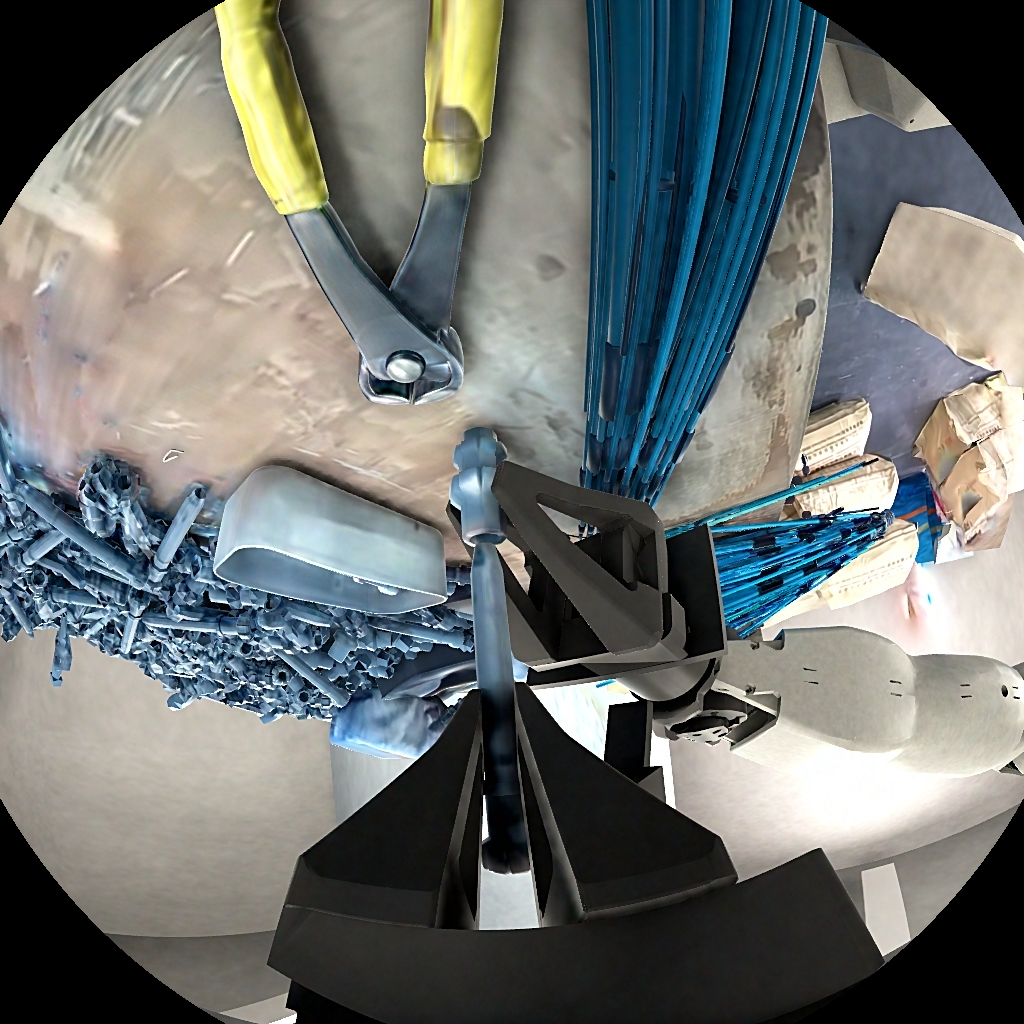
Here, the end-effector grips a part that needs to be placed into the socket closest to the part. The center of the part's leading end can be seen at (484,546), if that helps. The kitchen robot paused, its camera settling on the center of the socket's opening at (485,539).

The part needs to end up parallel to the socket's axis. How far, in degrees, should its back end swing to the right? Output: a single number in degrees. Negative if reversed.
0

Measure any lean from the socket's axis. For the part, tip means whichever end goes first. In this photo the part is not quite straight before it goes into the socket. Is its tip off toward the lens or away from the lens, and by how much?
Away from the lens, 4°

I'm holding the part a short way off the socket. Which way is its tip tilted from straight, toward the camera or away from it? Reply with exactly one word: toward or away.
away

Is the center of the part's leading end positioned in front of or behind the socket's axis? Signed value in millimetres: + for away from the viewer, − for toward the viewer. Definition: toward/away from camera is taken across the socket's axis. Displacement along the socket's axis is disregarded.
-2.1

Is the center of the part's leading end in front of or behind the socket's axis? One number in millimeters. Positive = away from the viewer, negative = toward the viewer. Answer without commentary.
-2.1

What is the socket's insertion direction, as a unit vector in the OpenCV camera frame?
[-0.10, -0.89, 0.44]

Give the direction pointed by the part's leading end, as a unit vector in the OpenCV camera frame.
[-0.10, -0.86, 0.50]

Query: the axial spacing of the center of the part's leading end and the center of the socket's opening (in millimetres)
3.5 mm

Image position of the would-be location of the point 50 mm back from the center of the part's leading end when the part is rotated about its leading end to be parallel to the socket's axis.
(498,703)

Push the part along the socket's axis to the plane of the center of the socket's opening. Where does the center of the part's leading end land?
(483,537)
